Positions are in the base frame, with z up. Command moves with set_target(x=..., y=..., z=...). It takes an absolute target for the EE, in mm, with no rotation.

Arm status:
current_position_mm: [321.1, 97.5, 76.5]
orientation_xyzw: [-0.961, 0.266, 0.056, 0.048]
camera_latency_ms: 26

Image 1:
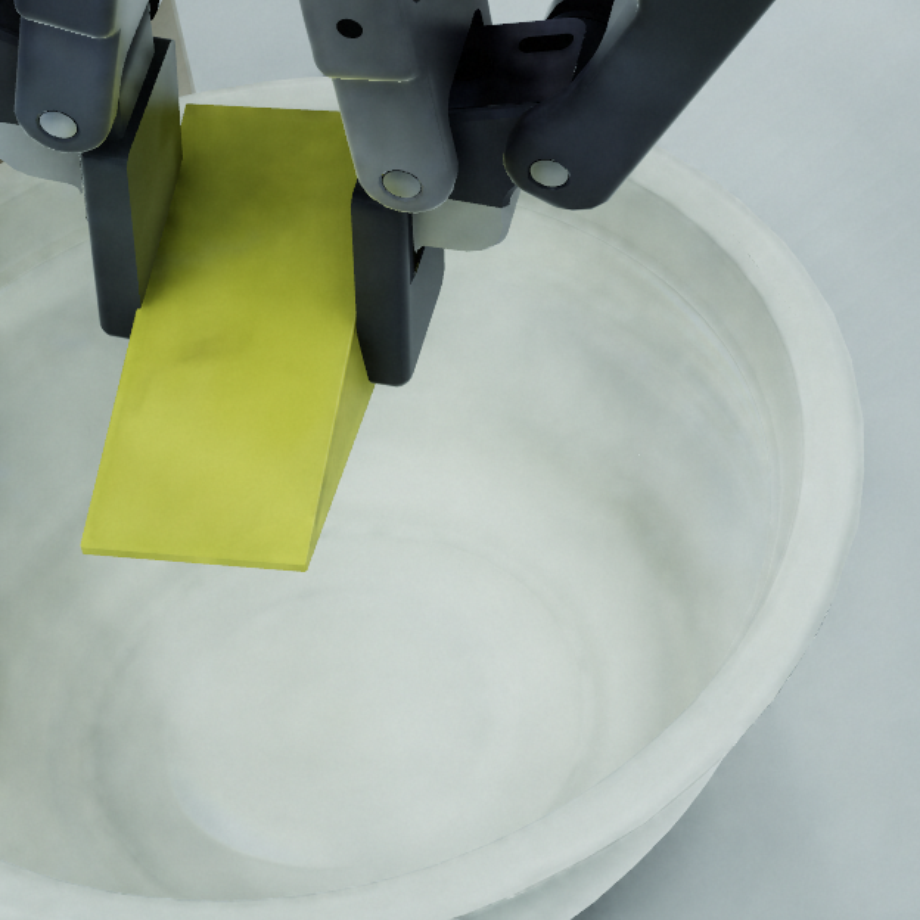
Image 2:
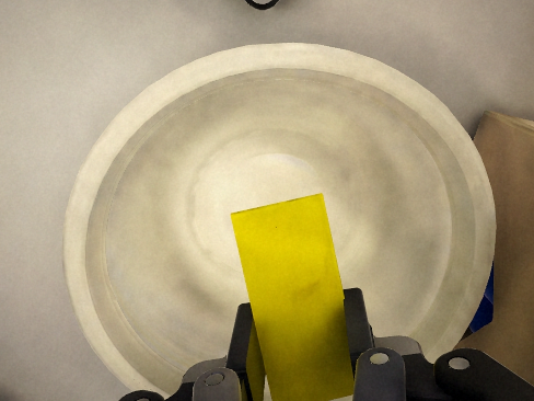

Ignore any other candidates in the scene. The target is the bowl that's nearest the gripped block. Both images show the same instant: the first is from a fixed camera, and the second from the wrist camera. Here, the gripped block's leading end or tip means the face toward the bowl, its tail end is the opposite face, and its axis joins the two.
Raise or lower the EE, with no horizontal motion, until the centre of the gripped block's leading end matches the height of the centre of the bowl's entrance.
set_target(x=321.1, y=97.5, z=63.6)
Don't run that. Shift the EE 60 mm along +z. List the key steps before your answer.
Now at [321.1, 97.5, 76.5]
Move by [0.0, 0.0, 60.0]
x: 321.1 + 0.0 = 321.1
y: 97.5 + 0.0 = 97.5
z: 76.5 + 60.0 = 136.5
Answer: set_target(x=321.1, y=97.5, z=136.5)
